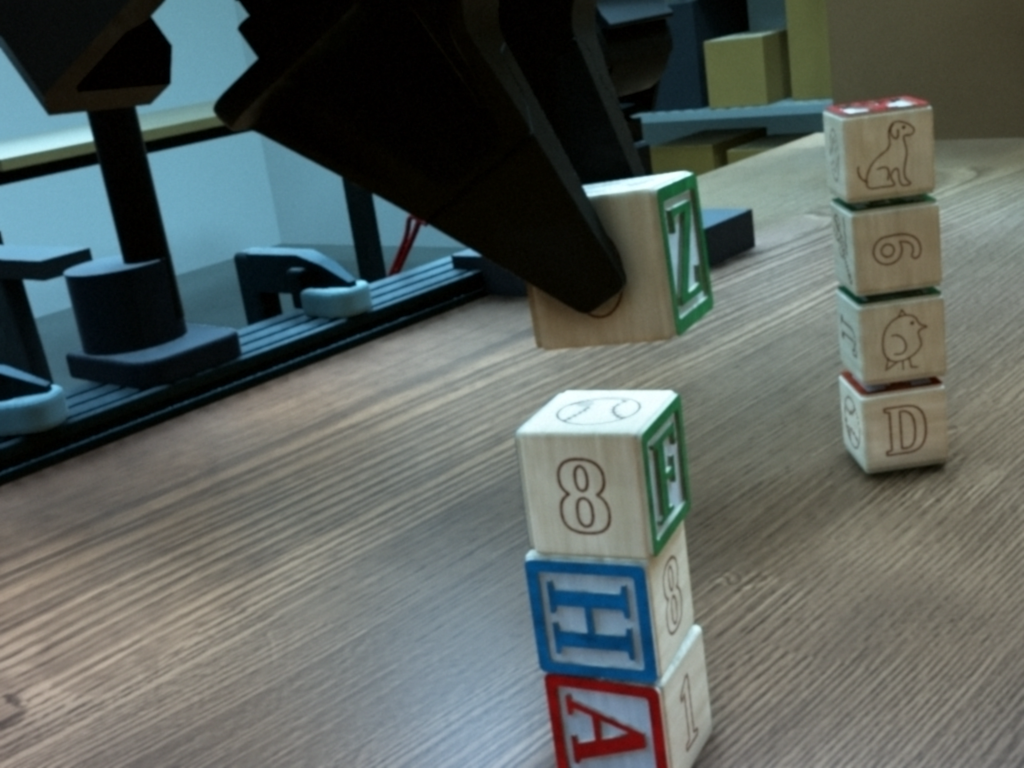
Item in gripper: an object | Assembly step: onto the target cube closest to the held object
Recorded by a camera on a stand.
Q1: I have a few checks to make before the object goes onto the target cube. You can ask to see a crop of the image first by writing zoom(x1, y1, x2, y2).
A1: zoom(380, 70, 850, 540)
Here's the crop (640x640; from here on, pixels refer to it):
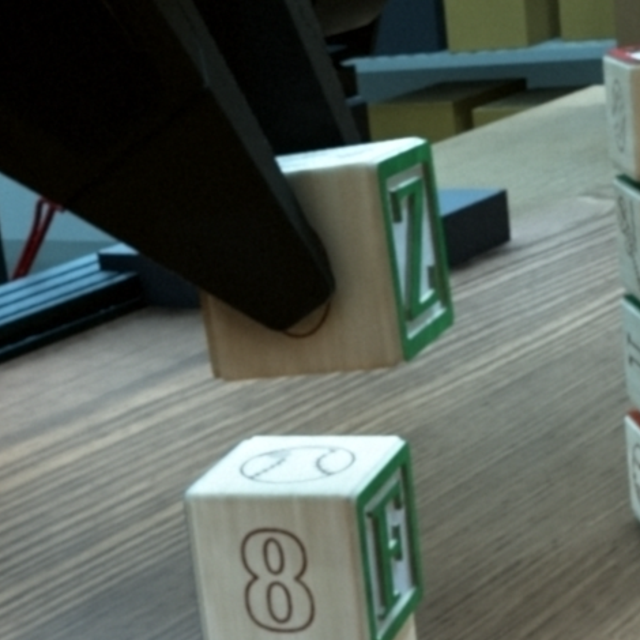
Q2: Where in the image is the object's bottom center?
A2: (337, 353)
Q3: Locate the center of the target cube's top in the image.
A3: (297, 462)
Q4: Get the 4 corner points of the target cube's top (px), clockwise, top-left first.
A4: (179, 493), (246, 433), (410, 432), (355, 495)
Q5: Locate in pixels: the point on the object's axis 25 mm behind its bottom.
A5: (313, 190)
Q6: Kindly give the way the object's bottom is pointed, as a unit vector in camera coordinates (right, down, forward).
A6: [0.17, 0.96, 0.21]
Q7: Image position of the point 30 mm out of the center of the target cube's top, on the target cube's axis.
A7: (274, 286)
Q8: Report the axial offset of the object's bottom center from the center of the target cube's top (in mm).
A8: 22.0 mm
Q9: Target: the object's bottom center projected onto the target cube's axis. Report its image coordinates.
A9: (281, 334)
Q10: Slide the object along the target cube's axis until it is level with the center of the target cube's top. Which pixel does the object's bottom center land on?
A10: (353, 489)
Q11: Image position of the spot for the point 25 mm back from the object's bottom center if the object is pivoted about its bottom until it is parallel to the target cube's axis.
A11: (318, 191)
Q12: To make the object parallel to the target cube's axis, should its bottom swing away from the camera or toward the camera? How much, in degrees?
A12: Away, 5 degrees
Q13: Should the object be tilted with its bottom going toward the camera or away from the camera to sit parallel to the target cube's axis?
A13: Away
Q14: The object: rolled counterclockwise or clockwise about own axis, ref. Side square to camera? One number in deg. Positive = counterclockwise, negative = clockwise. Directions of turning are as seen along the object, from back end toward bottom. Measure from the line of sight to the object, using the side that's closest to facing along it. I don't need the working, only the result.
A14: -19
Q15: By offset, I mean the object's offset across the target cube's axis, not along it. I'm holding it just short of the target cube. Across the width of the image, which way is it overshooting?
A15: To the right.
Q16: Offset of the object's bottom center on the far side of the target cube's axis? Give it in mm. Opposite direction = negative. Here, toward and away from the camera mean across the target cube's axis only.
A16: -16.6
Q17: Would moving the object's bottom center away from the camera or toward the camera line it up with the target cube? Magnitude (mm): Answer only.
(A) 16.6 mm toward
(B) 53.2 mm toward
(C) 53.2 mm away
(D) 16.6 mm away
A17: D
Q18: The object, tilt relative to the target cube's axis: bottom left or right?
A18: Right
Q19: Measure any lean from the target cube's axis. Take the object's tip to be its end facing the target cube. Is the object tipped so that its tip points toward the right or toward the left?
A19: Its tip points toward the right.
